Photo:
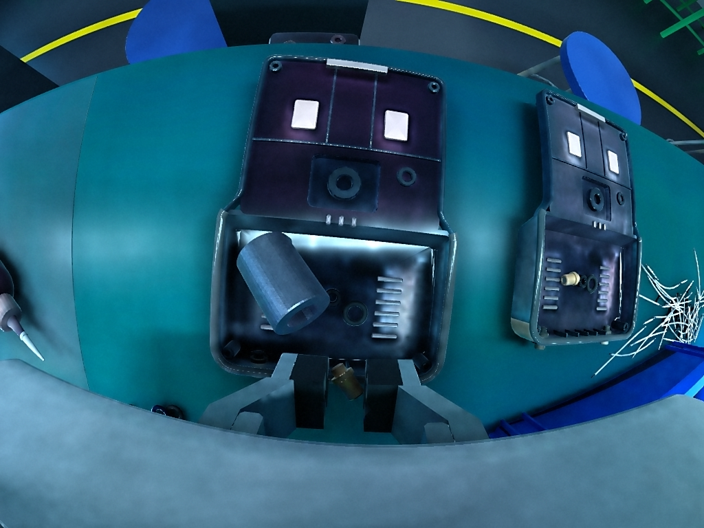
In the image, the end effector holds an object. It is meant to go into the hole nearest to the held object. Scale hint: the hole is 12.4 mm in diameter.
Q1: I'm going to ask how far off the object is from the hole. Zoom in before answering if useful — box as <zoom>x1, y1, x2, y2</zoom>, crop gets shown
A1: <zoom>230, 270, 380, 420</zoom>
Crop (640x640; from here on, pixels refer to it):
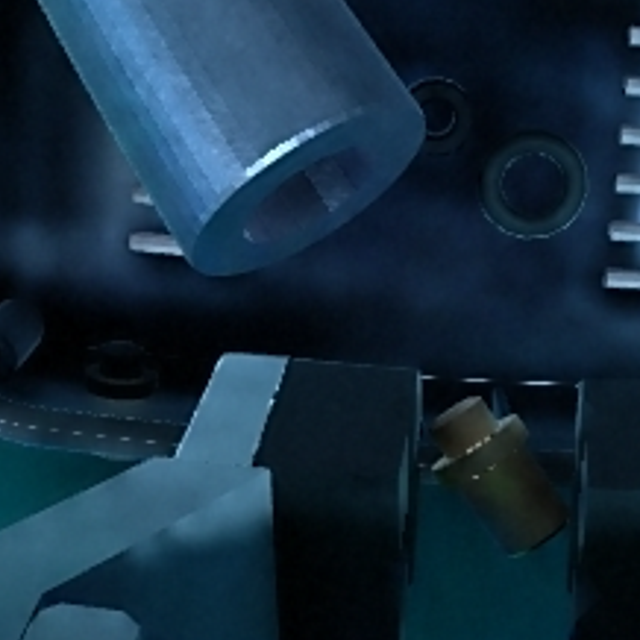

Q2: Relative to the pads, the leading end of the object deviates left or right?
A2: left

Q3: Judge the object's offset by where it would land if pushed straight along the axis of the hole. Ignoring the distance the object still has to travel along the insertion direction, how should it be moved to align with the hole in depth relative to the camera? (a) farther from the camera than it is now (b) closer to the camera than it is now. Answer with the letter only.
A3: b

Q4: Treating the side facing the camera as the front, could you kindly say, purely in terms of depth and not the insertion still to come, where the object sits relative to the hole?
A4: Behind it

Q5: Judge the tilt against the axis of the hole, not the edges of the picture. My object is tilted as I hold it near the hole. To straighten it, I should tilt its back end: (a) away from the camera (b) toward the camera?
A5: b

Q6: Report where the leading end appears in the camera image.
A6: (451, 409)

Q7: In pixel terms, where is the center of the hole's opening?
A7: (311, 195)

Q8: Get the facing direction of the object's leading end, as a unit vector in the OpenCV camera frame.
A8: [-0.55, -0.82, 0.15]

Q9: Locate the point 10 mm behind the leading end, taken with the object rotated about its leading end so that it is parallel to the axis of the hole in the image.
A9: (528, 517)

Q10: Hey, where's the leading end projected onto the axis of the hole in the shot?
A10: (453, 404)

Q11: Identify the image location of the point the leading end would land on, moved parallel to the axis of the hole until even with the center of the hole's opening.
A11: (311, 204)
